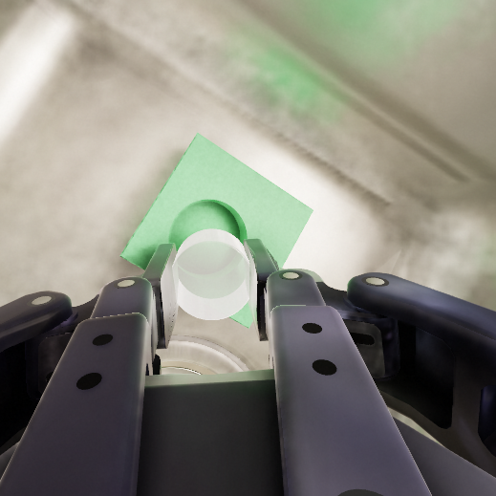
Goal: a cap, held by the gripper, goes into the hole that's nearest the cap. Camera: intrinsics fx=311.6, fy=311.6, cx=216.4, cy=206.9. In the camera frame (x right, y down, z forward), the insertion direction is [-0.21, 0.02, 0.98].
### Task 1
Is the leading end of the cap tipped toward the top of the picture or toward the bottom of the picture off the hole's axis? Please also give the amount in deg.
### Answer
11° up
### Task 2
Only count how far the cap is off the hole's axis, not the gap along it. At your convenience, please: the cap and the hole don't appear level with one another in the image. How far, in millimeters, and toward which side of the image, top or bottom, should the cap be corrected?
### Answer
Toward the top, 10 mm
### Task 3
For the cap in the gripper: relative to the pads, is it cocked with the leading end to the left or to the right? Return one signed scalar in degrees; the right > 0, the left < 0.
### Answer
0
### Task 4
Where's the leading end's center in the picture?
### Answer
[212, 264]
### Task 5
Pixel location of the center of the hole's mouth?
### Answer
[209, 239]
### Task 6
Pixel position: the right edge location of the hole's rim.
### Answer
[247, 238]
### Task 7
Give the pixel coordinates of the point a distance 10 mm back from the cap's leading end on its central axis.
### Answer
[211, 273]
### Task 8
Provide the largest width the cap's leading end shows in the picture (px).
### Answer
73
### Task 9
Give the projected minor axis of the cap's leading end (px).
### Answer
69
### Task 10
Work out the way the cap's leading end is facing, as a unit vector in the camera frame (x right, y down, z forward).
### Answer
[-0.01, -0.16, 0.99]
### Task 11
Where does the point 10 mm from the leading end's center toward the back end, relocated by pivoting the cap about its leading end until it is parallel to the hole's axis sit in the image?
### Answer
[217, 268]
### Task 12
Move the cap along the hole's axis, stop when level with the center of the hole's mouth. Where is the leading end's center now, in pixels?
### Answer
[209, 262]
